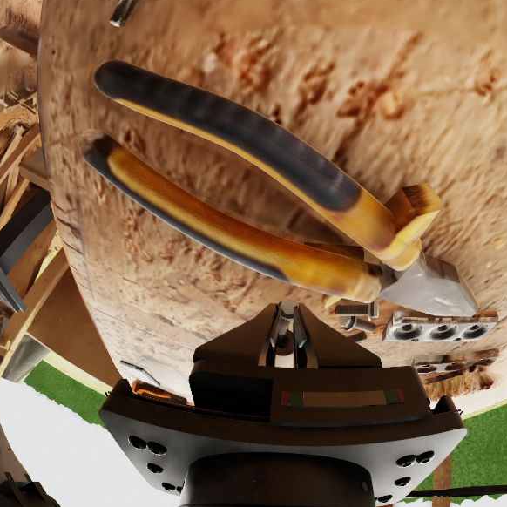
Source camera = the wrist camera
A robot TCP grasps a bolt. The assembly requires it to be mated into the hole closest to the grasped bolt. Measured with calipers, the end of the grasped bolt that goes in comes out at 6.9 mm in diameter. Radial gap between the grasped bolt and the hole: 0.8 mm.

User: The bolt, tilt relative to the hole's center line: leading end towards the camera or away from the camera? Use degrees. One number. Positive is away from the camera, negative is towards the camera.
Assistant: -8
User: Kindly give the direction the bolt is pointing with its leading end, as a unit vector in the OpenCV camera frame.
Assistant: [-0.19, 0.80, 0.57]
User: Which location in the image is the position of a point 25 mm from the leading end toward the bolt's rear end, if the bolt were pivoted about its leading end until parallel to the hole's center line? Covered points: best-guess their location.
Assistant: (287, 310)
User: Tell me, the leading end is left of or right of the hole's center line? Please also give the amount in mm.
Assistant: Left, 3 mm
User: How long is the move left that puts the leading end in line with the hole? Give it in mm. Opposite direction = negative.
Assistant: -3
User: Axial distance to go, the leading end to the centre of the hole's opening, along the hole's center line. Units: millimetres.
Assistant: 3 mm
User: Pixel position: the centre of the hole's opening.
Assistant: (282, 341)
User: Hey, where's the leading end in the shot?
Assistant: (280, 330)
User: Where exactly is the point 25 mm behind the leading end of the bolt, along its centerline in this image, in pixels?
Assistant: (289, 305)
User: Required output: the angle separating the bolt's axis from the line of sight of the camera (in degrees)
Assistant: 35 degrees
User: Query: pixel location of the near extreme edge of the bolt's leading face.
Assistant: (279, 335)
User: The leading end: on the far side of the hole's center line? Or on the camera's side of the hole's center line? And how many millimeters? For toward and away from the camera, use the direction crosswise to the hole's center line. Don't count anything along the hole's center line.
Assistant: Far side, 5 mm
